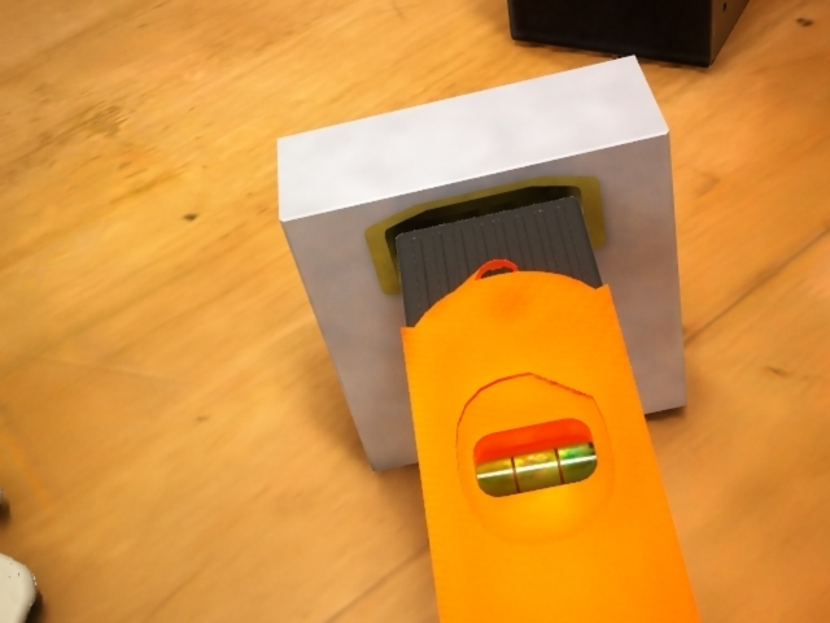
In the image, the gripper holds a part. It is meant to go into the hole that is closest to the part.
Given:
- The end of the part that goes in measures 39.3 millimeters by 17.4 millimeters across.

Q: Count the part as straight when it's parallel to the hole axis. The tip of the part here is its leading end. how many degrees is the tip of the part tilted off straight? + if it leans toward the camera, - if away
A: +9.7°
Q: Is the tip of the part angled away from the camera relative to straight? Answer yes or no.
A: no
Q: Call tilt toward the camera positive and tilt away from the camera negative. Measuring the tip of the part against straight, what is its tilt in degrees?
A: +9.7°
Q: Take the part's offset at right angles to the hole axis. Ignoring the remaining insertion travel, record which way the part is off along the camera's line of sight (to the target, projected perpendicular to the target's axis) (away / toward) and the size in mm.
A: Toward, 6 mm
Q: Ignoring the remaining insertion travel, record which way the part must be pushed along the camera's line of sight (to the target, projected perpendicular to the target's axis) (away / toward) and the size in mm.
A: Away, 6 mm
